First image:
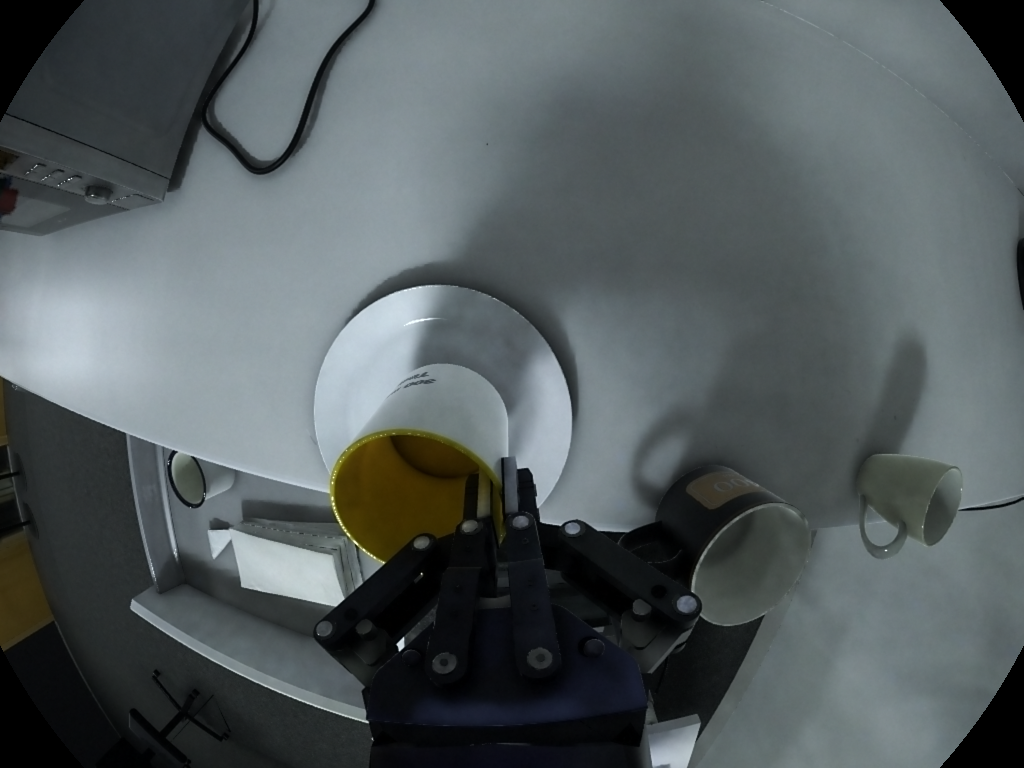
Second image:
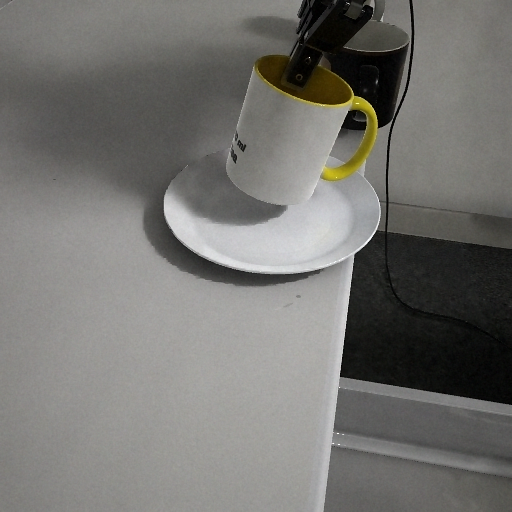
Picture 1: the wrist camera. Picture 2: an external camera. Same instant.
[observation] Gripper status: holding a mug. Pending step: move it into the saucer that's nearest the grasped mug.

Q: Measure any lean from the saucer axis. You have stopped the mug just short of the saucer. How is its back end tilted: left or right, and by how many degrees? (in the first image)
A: Right, 2.6°

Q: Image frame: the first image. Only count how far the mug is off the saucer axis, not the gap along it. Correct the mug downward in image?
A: Yes

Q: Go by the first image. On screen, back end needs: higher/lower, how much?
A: Higher, 14.9°

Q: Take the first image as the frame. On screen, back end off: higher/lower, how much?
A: Lower, 14.9°

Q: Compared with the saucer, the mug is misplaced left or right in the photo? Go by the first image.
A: Right

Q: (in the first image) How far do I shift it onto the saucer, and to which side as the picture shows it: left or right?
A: 11.5 mm to the left
